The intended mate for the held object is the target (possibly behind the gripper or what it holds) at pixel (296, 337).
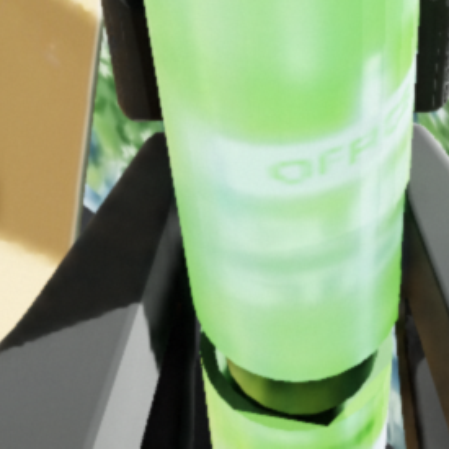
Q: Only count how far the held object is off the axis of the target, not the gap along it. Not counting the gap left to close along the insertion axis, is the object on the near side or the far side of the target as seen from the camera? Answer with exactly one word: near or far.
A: near

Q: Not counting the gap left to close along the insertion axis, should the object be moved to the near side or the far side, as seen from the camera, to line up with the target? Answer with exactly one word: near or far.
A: far
